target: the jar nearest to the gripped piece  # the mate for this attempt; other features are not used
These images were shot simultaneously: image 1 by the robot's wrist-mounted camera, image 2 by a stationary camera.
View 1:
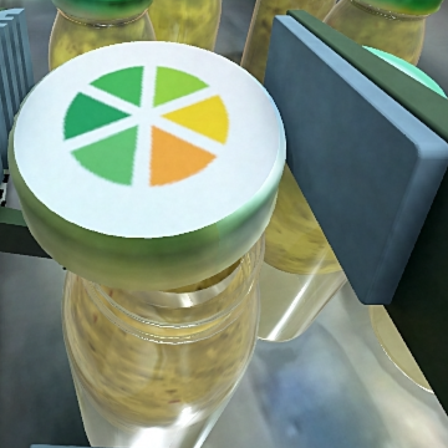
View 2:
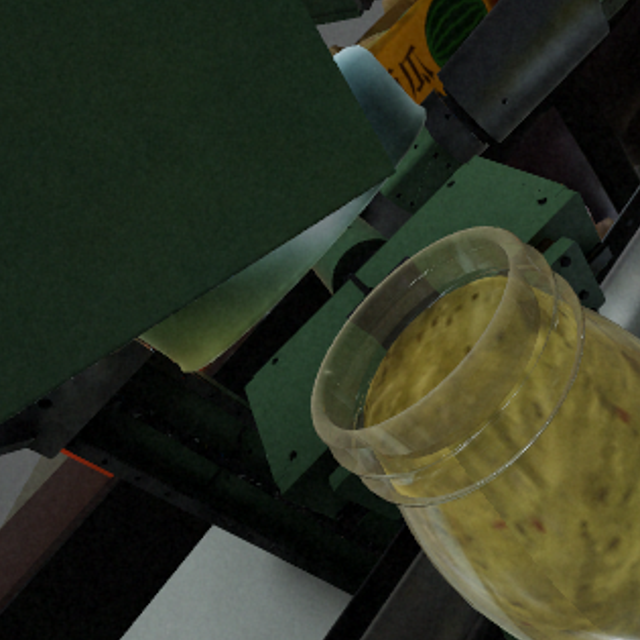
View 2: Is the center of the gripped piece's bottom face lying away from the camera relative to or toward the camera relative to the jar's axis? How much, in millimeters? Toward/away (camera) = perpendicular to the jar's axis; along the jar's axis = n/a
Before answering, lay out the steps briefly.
View 2: leading end at (306, 235), jar at (405, 321)
View 1: leading end at (148, 157), jar at (173, 207)
Let g be the gap along the axis, d the offset away from view 2's camera, and s the offset downward in view 2
s ≈ 0.9 mm
In view 2 it looks 20.5 mm out along the axis: 0.9 g + 0.43 d = 20.5
In view 1 it looks -6.7 mm across the axis (right is positive): -0.98 d + 0.22 s = -6.7
Solving: g = 19.4 mm, d = 7.0 mm
Answer: Away, 7.0 mm

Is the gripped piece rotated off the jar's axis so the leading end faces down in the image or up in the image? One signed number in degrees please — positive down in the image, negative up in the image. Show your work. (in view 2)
Leading end at (306, 235)
10 mm back along its center line: (253, 188)
If it were straight, that would be at (255, 187)
The difference has a component of 2.3 px down in the image
At about 6.82 px/mm, that's 2.3 / 6.82 = 0.3 mm
Its rear end leans asin(0.3 / 10) = 2° that way, so its leading end points up in the image
Answer: -2

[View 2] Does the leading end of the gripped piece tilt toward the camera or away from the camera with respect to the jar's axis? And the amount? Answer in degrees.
Toward, 4°
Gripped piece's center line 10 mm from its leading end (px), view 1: (146, 124)
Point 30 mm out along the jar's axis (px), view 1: (187, 117)
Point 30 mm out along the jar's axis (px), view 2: (257, 180)
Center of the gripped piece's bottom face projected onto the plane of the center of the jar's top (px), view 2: (389, 313)
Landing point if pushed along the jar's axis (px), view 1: (143, 211)

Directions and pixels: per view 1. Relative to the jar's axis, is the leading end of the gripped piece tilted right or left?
Right

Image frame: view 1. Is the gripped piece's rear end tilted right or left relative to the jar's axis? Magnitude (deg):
Left, 4°
